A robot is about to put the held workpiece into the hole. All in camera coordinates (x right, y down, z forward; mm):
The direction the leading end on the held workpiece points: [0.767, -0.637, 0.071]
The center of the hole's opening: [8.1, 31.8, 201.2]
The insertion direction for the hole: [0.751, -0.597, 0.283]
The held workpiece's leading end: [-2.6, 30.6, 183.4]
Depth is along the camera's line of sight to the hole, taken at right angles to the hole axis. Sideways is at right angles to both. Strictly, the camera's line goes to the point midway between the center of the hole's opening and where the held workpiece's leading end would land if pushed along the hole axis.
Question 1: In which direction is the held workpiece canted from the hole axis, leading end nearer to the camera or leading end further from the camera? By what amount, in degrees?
12° nearer
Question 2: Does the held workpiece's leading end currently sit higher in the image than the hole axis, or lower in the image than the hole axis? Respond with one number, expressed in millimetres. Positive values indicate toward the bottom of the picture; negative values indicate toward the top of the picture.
-5.5
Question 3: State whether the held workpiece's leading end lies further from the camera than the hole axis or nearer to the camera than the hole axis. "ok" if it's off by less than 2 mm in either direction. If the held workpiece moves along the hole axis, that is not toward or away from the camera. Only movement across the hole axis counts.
Nearer
